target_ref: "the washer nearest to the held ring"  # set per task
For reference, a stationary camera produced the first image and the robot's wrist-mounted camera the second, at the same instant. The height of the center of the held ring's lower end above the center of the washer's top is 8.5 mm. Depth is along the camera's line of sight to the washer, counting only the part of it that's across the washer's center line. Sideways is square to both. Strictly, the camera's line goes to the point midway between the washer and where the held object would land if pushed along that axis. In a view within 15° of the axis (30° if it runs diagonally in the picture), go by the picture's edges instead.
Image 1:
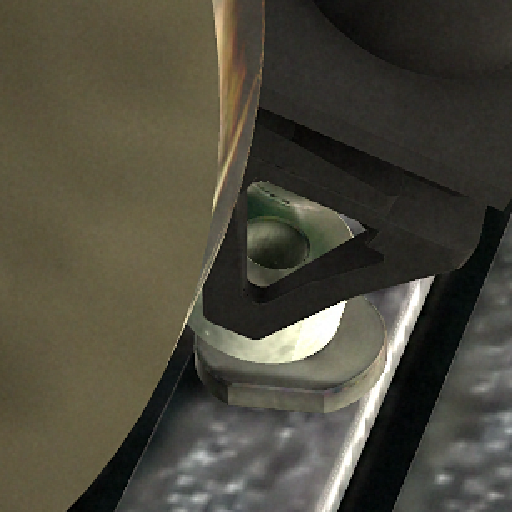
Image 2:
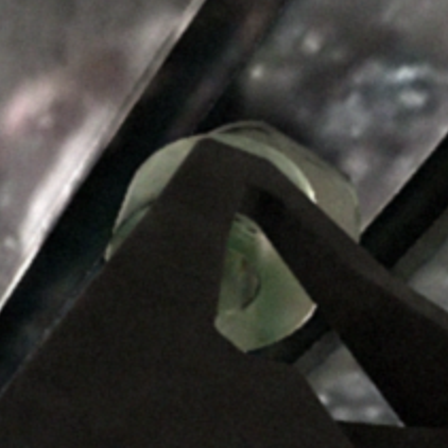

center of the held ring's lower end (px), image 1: (257, 300)
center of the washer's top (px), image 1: (290, 335)
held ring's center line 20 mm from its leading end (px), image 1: (273, 244)
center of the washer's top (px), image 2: (256, 226)
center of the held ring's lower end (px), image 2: (220, 217)
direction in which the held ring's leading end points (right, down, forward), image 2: [0.09, -0.40, 0.91]
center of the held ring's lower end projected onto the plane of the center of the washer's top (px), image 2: (229, 203)
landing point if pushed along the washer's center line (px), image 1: (259, 328)

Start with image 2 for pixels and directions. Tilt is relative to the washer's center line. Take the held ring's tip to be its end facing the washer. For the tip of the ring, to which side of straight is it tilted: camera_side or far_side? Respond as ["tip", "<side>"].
["tip", "camera_side"]

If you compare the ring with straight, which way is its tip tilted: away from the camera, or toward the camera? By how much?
Toward the camera, 8 degrees

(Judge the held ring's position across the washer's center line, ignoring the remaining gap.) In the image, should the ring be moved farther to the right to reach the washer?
Yes

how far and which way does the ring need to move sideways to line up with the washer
8 mm right

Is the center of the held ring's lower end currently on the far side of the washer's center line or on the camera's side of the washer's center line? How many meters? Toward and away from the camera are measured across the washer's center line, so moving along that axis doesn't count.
camera's side, 0.002 m

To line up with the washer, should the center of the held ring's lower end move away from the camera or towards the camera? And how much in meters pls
away, 0.002 m
